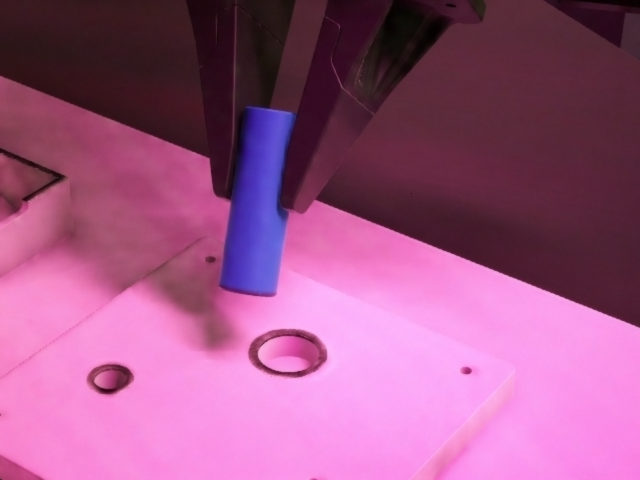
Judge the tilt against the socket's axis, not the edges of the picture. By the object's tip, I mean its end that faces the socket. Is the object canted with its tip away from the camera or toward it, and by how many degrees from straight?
Tip toward the camera, 30.2°

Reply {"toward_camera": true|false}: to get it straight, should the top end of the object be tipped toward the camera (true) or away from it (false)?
{"toward_camera": true}

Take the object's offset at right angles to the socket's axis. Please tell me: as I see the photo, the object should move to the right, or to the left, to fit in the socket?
To the right

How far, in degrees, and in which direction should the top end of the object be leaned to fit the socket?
8.7° to the left
